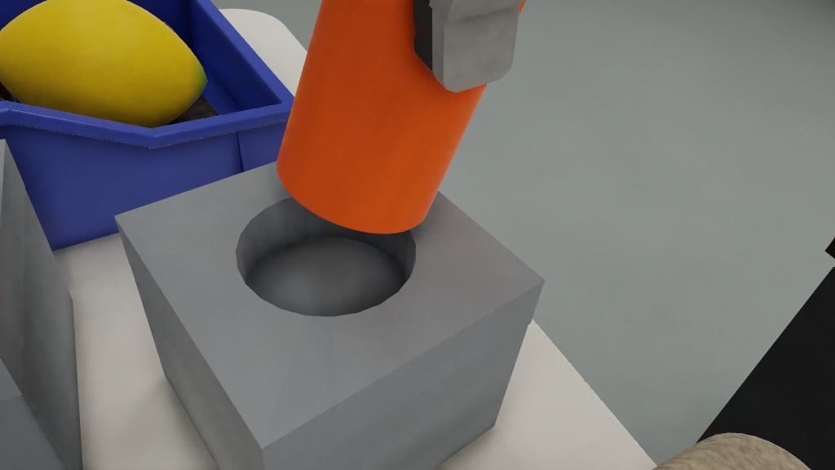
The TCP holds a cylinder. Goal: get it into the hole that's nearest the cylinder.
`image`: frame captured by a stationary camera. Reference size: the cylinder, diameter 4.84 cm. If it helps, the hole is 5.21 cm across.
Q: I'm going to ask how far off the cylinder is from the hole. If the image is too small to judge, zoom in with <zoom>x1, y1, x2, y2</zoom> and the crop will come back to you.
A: <zoom>110, 0, 510, 400</zoom>
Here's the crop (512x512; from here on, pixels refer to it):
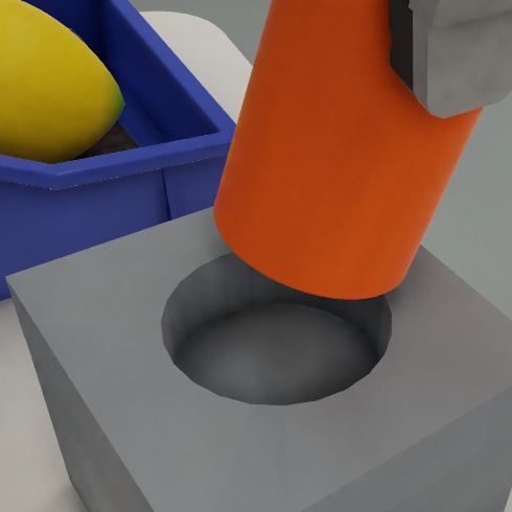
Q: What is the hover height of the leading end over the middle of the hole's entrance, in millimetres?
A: 9.7 mm
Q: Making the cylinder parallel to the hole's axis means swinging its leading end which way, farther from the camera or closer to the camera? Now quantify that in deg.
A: farther, 5.8 degrees
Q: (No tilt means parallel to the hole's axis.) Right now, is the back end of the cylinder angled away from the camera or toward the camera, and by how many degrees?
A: Away from the camera, 5.8 degrees
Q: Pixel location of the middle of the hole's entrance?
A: x=279, y=317
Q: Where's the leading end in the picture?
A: x=312, y=236
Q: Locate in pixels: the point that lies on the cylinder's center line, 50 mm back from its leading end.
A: x=385, y=40
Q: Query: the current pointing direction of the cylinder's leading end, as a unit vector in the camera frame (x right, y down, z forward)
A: [-0.36, 0.76, 0.54]
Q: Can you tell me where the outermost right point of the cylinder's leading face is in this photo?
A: x=405, y=261
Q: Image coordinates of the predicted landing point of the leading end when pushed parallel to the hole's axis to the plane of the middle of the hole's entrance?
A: x=311, y=267
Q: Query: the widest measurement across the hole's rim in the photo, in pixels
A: 231 px
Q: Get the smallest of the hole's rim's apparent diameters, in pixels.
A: 159 px
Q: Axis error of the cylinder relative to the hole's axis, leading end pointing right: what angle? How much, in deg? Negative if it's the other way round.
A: -16.1
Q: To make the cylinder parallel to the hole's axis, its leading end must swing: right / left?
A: right
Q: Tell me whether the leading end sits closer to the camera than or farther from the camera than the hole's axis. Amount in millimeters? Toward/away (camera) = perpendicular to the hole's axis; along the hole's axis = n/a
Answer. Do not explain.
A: farther, 18.1 mm
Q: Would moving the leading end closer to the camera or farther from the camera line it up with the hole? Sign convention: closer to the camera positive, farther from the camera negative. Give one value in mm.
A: 18.1
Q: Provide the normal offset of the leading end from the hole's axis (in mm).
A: 19.7 mm
